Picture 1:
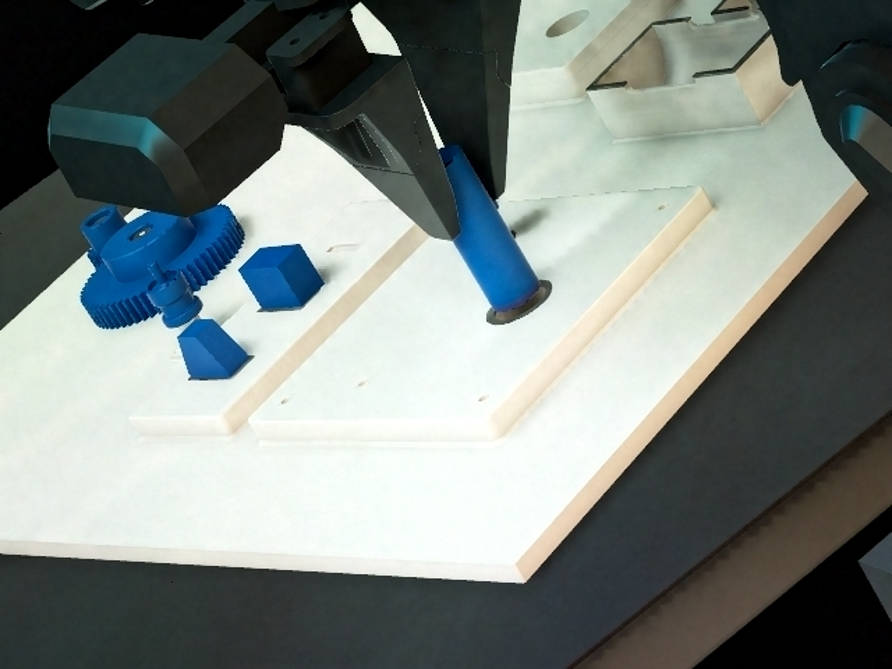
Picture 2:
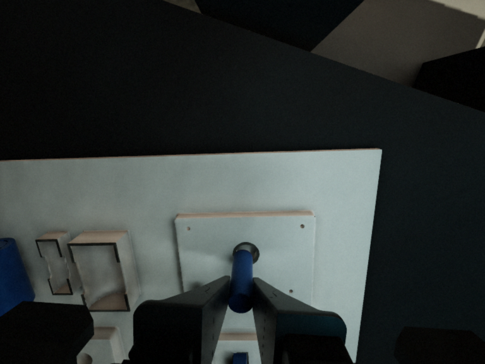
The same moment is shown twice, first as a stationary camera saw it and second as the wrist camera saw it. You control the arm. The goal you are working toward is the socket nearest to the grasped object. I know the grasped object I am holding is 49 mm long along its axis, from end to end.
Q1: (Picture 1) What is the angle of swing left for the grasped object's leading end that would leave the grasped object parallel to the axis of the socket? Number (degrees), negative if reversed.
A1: 0.2

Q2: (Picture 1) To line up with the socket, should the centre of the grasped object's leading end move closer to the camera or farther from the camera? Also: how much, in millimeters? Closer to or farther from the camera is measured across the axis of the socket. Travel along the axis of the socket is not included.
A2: Closer, 4 mm

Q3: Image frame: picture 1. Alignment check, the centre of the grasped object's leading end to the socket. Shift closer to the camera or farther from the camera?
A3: Closer
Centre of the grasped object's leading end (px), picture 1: x=517, y=296
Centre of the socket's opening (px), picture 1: x=519, y=302
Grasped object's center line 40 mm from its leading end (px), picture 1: x=451, y=186
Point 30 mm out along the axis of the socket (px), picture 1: x=470, y=219
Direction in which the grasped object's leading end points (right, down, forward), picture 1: [0.48, 0.79, 0.38]
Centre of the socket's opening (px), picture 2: x=245, y=254
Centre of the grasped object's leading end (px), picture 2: x=242, y=257
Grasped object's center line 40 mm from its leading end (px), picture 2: x=241, y=293
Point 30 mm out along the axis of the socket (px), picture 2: x=245, y=278
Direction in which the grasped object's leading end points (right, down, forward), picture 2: [0.03, -0.29, 0.96]
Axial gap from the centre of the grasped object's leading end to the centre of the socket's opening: 0 mm
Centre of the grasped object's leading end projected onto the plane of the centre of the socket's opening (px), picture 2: x=242, y=257
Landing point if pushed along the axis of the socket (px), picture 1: x=517, y=297
